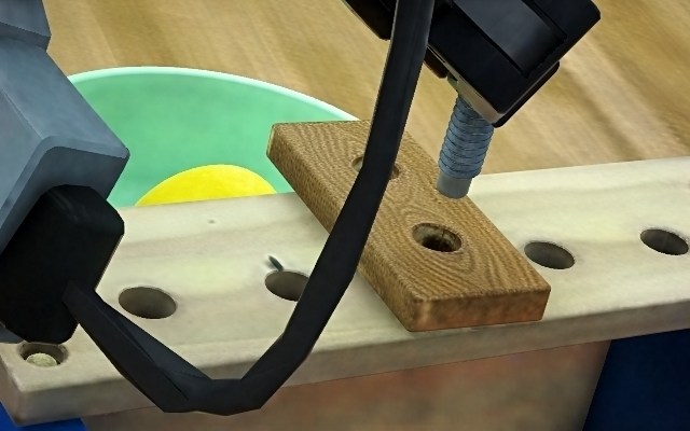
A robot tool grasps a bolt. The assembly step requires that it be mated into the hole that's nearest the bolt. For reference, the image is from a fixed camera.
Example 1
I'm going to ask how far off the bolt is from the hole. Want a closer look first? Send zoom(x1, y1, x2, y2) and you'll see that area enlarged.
zoom(370, 60, 600, 290)
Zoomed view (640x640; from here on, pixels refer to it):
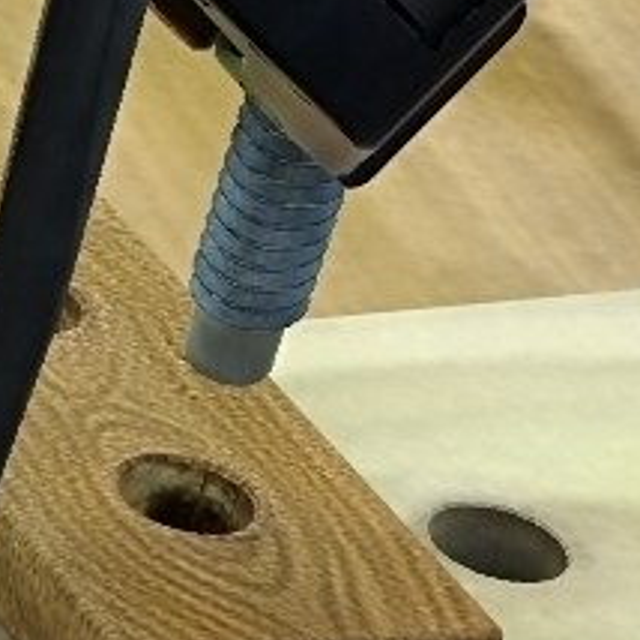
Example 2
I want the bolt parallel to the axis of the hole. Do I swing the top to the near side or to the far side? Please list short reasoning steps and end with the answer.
If it were straight, the bolt would be seen about 63° from end-on
It's seen about 52° from end-on
Its top leans 63 - 52 = 11° to the near side, so its lower end points to the far side
Final answer: Far side
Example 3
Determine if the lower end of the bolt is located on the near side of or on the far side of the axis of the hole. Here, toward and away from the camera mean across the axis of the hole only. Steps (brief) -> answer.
Lower end at (227, 358), hole at (186, 493)
Gap along the axis ≈ 15.5 mm
Pushed straight in, it lands at (188, 503)
Its miss has a component of 8.7 px to the near side
Scale that way ≈ 5.2 px/mm
Offset = 8.7 / 5.2 = 1.7 mm
Final answer: Near side
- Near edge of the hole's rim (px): (177, 527)
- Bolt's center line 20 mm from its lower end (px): (280, 189)
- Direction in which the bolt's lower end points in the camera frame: [-0.20, 0.74, 0.64]
